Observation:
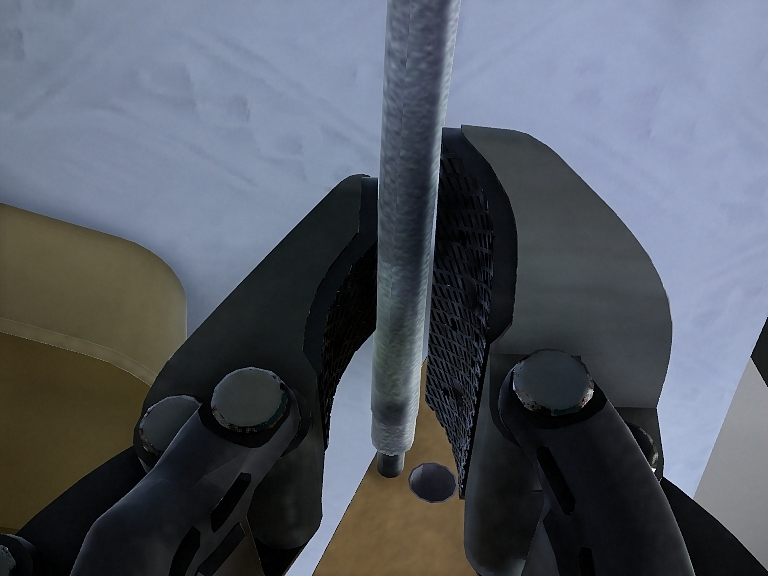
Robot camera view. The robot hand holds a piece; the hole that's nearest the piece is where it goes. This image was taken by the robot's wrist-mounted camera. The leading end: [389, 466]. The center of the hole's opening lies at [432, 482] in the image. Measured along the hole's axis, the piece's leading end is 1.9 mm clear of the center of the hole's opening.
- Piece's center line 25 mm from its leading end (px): [395, 393]
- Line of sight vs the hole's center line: 38°
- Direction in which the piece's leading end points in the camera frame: [-0.04, 0.74, 0.67]
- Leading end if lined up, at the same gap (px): [433, 477]
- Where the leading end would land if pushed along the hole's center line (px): [389, 472]
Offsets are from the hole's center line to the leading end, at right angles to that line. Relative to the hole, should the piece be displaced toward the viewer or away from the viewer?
Toward the viewer
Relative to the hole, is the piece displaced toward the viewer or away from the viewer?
Away from the viewer
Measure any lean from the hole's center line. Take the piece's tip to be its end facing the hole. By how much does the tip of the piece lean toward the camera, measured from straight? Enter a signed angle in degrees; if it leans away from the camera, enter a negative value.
-3°
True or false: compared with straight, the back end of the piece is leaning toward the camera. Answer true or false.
true
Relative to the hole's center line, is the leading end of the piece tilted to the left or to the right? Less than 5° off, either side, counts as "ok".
ok
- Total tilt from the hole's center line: 4°
